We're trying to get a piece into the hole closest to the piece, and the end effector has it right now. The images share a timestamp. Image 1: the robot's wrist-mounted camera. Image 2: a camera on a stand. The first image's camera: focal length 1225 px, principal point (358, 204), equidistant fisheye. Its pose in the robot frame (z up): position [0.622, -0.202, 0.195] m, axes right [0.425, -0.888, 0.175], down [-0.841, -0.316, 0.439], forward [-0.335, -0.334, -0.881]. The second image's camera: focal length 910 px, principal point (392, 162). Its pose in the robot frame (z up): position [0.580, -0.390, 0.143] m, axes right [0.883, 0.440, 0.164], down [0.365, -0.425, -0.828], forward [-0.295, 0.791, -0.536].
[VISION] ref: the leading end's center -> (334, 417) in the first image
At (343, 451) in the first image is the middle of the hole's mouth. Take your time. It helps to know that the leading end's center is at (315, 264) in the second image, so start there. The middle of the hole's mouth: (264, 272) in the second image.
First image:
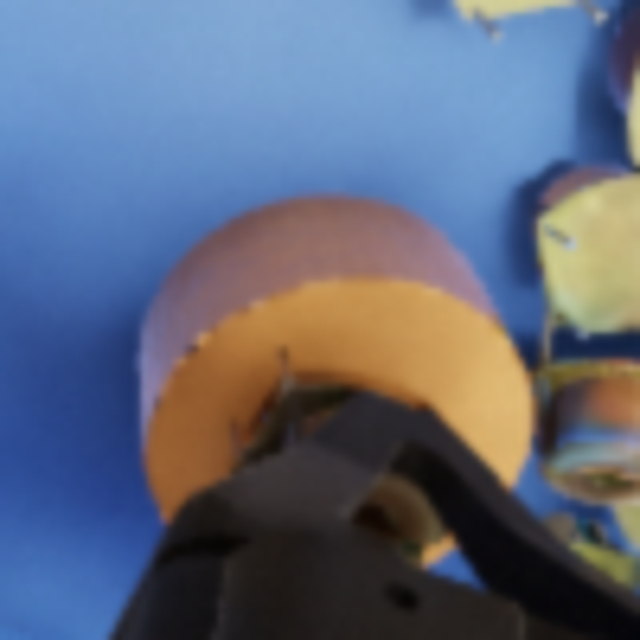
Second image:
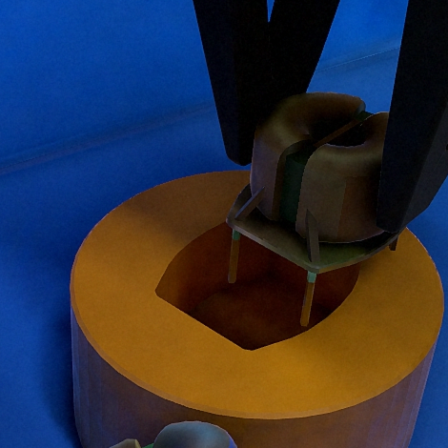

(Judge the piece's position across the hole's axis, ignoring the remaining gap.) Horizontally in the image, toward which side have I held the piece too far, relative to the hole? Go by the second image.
The right.
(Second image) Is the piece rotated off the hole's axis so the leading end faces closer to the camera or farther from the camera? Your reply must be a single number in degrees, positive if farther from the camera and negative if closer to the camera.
-1
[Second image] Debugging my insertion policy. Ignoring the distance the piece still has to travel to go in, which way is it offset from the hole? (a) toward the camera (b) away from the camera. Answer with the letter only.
b
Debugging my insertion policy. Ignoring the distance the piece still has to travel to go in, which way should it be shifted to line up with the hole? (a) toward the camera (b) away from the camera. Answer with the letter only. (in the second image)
a
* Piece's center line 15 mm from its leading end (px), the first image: (349, 474)
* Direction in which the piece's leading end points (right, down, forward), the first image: [-0.16, -0.43, 0.89]
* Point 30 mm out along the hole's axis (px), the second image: (280, 130)
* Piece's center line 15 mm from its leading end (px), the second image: (326, 196)
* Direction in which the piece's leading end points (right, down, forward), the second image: [-0.17, 0.84, 0.52]
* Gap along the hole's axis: 0.0020 m
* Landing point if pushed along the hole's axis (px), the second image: (314, 272)
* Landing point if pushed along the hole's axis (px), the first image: (332, 409)
